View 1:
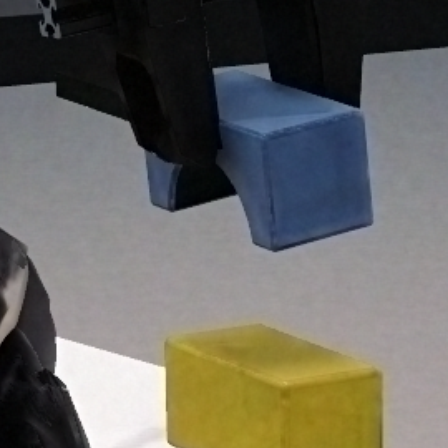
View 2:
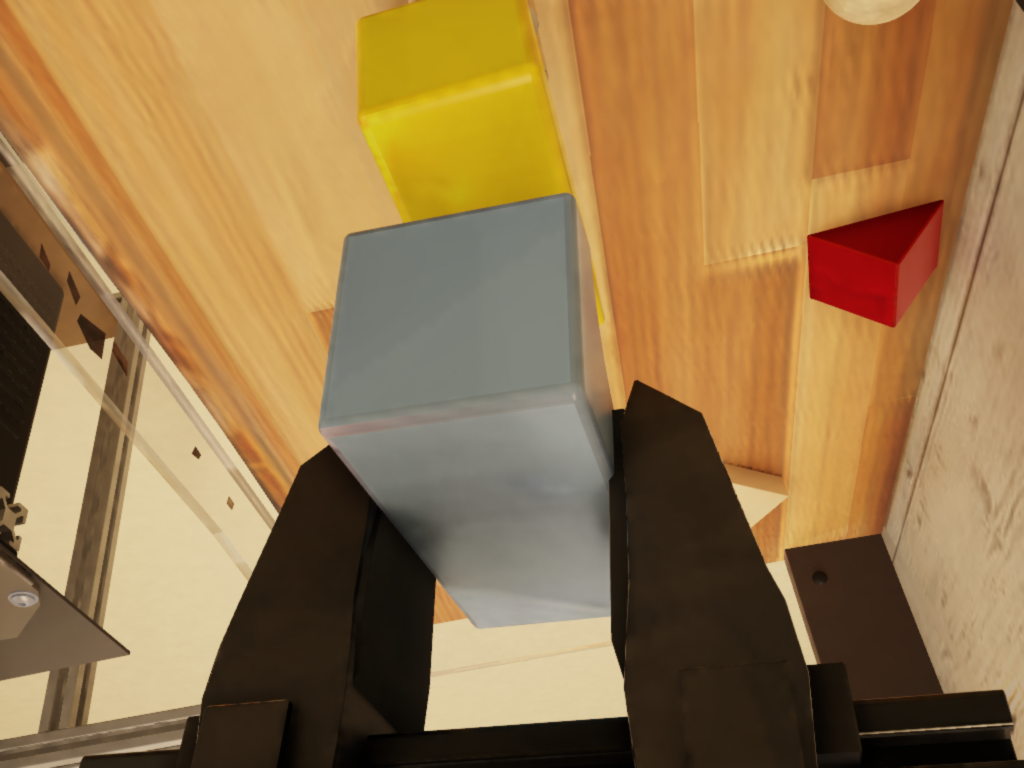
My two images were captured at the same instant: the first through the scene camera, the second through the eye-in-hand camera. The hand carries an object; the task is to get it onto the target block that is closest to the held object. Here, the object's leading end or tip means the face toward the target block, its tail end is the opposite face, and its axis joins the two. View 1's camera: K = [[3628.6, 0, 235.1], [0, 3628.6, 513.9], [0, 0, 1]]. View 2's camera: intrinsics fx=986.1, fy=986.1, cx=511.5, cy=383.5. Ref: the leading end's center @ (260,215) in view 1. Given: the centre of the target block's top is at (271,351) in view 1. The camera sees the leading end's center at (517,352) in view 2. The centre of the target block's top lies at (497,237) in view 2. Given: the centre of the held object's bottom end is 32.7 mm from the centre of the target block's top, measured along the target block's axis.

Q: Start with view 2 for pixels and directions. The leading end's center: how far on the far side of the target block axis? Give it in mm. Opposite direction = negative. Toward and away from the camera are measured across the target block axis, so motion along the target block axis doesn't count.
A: -8

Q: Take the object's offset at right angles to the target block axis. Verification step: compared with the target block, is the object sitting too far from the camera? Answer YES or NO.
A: NO

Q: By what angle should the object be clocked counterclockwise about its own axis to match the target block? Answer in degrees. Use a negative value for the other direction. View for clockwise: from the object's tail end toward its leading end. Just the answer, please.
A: -1

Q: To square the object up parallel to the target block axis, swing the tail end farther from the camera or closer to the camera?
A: Closer

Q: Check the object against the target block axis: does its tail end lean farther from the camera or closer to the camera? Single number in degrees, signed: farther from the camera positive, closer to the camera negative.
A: +3

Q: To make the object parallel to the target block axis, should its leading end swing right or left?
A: Left

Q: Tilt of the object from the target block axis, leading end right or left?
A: Right
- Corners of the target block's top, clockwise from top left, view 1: (161,335), (260,321), (385,367), (282,383)
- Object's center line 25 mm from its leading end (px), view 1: (250,118)
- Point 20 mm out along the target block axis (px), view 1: (270,272)
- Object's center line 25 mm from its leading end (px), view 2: (517,507)
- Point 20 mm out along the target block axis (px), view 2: (509,323)
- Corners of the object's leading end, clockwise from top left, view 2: (341,229), (573,185), (648,444), (479,467)
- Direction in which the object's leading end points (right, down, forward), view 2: [0.00, -0.82, 0.57]
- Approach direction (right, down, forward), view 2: [-0.11, -0.77, 0.62]
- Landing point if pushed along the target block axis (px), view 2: (495,203)
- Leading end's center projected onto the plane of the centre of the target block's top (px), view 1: (261,344)

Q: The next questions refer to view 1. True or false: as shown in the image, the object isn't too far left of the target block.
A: False

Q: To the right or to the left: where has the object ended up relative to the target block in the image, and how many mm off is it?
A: To the left, 2 mm

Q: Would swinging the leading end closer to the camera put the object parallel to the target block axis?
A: Yes
